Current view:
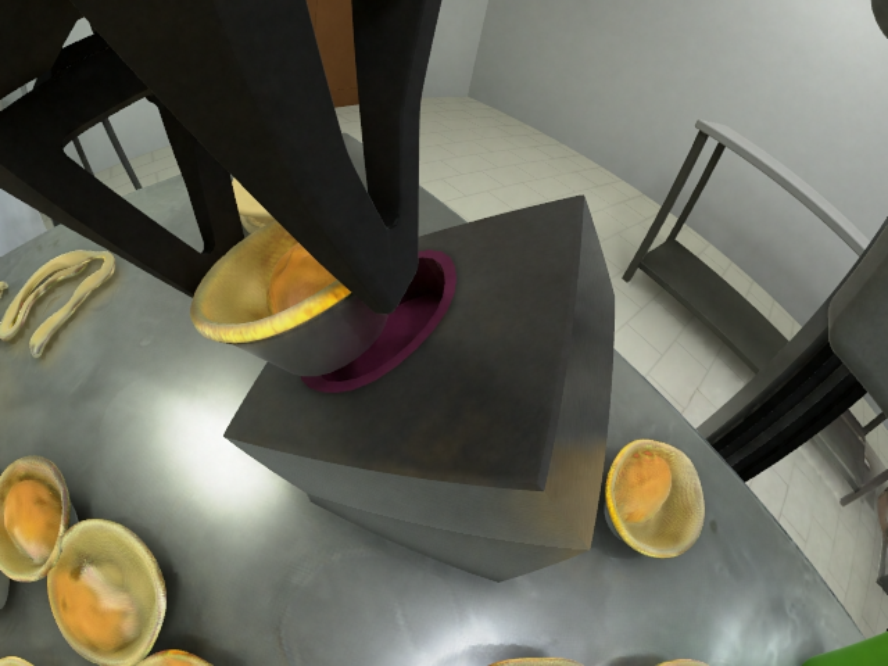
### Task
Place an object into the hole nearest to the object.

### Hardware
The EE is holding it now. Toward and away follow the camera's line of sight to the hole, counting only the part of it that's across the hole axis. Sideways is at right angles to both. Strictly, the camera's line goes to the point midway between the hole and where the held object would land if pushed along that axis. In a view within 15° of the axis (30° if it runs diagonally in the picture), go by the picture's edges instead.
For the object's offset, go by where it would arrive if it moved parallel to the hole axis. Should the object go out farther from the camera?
Yes
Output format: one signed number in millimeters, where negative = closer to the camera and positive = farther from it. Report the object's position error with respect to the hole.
-3.7
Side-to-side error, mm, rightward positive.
-10.6 mm
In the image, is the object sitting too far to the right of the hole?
No
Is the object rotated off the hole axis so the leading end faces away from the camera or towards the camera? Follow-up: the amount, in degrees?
away, 8°
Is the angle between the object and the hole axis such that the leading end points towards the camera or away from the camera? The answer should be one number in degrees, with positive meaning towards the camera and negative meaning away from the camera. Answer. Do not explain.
-8
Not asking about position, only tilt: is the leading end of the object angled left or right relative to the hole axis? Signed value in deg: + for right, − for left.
-10
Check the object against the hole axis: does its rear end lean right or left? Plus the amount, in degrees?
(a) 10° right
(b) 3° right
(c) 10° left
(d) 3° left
a
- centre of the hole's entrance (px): [372, 313]
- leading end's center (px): [333, 330]
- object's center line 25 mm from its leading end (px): [287, 247]
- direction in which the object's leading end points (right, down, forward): [0.25, 0.71, 0.66]
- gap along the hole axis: 5.7 mm
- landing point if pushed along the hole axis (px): [347, 345]
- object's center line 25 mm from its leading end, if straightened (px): [268, 256]
